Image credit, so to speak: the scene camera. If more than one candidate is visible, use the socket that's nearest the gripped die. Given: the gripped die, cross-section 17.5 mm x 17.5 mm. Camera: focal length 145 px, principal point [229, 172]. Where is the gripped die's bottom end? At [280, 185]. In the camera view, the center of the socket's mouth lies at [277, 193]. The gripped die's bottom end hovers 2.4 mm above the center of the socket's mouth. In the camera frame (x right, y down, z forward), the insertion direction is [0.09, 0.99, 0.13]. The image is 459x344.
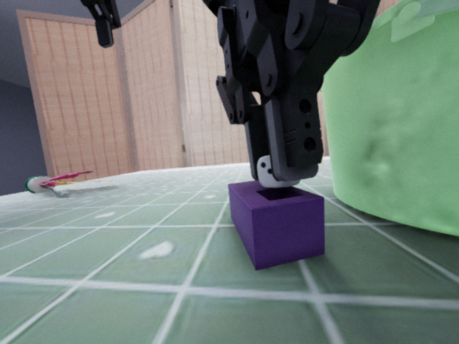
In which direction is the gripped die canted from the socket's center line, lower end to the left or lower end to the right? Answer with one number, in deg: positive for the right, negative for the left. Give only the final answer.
4
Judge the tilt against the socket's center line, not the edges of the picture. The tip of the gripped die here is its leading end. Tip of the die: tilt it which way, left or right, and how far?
4° to the left
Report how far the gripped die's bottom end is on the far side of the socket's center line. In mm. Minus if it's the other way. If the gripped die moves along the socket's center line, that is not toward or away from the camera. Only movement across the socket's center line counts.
6.3
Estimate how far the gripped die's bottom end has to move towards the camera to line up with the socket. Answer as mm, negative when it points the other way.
6.3
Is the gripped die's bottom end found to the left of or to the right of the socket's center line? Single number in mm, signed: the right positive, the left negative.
1.7
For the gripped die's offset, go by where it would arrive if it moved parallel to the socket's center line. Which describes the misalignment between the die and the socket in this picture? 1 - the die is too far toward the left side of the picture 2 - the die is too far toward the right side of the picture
2
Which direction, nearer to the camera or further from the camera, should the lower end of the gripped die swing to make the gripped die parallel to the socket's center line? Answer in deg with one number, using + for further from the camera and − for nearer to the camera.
7
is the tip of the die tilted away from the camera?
no
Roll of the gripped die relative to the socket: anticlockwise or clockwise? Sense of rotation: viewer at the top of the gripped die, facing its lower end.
Anticlockwise
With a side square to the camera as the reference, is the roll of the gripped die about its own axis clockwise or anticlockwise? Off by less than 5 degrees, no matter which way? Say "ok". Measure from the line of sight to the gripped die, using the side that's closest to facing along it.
Clockwise
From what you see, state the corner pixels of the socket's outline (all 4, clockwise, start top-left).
[255, 191], [283, 187], [305, 195], [269, 200]
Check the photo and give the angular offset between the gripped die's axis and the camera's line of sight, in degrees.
83 degrees
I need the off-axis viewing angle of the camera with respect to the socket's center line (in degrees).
74 degrees
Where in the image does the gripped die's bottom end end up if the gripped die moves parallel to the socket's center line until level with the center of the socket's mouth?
[280, 189]
